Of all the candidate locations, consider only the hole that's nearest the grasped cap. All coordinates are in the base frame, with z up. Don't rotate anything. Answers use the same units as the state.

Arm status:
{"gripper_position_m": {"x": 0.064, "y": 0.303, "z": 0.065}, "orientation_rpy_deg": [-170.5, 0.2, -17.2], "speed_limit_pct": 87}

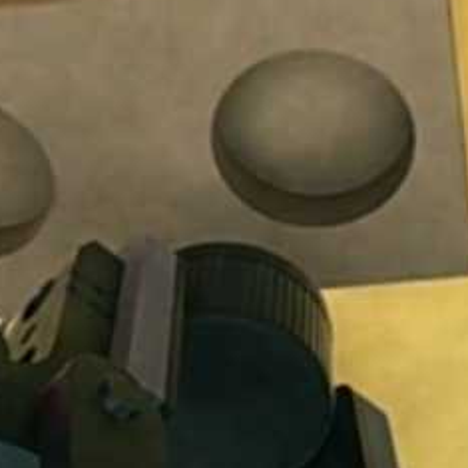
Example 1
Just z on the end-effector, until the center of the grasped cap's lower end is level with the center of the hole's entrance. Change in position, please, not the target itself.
{"x": 0.000, "y": 0.000, "z": -0.033}
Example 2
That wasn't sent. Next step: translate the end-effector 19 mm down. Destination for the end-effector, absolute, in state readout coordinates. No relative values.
{"x": 0.064, "y": 0.303, "z": 0.046}
